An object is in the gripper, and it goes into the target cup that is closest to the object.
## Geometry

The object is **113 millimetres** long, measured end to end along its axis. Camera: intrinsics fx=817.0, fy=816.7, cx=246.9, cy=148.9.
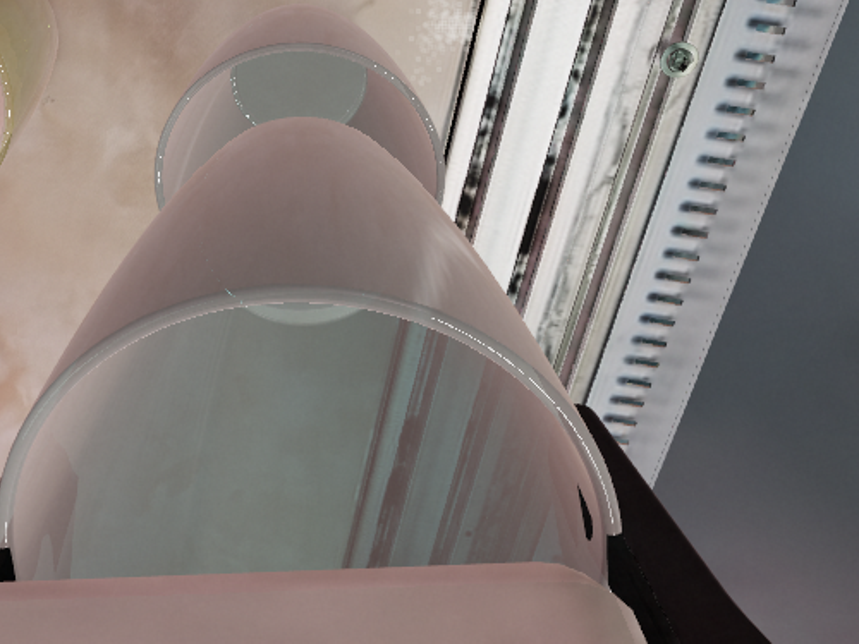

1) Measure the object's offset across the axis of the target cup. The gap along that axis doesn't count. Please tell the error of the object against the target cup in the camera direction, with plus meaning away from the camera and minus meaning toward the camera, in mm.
+4 mm
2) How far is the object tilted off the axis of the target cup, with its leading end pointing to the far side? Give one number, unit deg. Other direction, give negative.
2.9
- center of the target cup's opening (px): (298, 185)
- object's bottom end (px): (302, 222)
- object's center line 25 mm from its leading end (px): (302, 265)
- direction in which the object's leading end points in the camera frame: [0.06, -0.31, 0.95]
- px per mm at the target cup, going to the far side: 3.3
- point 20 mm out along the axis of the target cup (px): (297, 217)
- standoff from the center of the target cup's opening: 15 mm
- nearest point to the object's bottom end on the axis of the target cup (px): (298, 209)
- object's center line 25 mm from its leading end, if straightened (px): (302, 270)
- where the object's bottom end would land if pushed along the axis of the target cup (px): (301, 198)
